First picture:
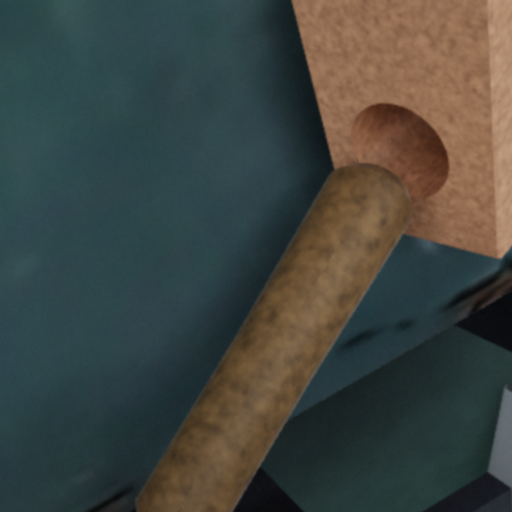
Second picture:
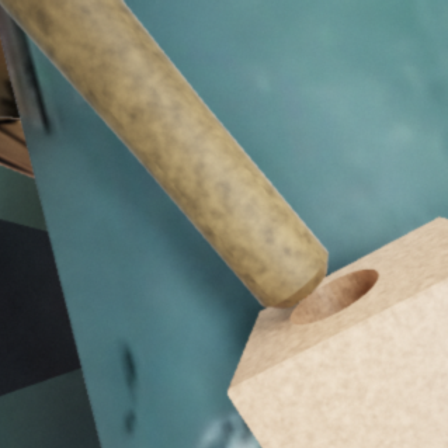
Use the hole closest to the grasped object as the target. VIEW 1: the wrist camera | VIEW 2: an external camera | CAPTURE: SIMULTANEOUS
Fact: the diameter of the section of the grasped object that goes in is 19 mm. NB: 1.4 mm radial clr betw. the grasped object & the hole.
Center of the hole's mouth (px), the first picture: [398, 153]
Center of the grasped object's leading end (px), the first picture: [376, 186]
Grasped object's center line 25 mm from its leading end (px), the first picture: [315, 288]
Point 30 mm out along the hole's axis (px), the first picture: [302, 260]
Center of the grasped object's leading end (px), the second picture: [302, 286]
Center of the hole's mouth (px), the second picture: [333, 295]
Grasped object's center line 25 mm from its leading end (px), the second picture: [229, 200]
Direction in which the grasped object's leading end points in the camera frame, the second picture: [0.62, 0.75, 0.24]
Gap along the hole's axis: 4.0 mm
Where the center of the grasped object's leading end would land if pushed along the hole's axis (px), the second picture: [311, 301]
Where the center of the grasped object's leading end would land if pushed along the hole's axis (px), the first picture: [388, 173]
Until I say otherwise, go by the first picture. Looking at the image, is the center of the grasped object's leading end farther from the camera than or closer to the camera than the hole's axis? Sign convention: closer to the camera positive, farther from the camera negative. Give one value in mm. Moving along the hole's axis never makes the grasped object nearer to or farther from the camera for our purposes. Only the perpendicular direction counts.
-6.3
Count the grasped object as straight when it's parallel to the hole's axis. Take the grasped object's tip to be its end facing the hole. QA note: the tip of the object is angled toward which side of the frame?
Left
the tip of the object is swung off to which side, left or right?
left
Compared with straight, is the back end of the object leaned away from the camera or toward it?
Away from the camera
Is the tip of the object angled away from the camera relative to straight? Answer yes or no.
no
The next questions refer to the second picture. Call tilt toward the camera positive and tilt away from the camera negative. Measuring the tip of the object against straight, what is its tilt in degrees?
-4°
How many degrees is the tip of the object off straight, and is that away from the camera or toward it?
4°, away from the camera
